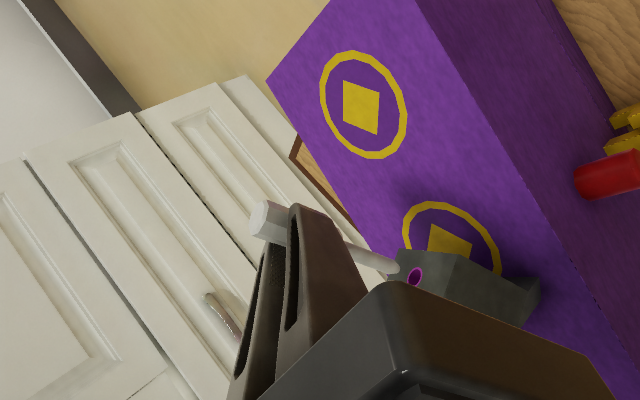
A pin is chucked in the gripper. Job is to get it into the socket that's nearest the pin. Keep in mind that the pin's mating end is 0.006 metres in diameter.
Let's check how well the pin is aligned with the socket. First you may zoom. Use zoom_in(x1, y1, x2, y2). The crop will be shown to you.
zoom_in(310, 200, 460, 350)
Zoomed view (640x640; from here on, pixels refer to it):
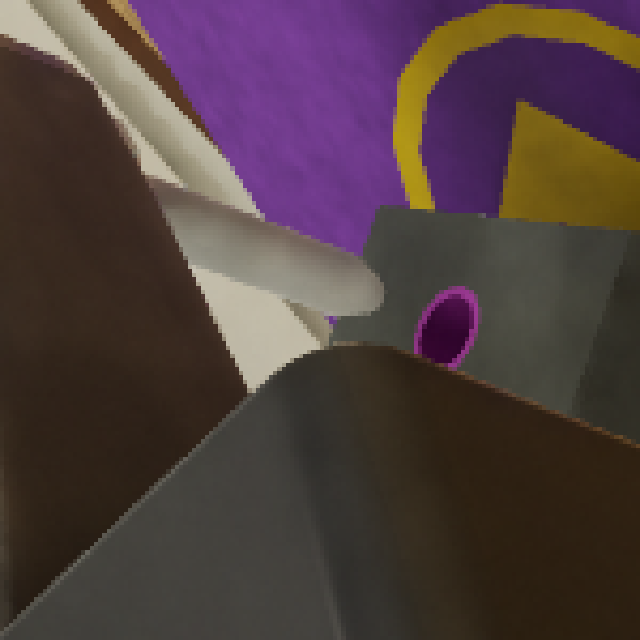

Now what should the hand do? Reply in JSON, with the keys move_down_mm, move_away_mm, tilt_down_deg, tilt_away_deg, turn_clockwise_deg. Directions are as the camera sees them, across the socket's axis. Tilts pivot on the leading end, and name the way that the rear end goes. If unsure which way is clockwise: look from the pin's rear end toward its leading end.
{"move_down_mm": 0.0, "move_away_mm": 7.3, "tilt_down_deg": -5, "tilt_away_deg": 7, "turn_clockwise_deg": 0}

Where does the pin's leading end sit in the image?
(374, 296)

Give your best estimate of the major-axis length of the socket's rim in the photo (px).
78 px

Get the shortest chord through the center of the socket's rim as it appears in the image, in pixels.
46 px

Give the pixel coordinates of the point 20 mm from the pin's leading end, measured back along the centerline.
(205, 233)

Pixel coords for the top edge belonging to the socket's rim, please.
(462, 296)

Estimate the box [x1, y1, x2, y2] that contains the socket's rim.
[419, 295, 472, 368]

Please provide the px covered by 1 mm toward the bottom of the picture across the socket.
10.2

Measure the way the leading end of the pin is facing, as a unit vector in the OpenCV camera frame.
[0.82, 0.35, 0.46]

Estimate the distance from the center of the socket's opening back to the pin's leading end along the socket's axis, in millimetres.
13.8 mm

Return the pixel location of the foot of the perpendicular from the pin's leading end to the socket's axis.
(336, 277)

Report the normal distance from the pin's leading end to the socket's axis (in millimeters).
7.3 mm
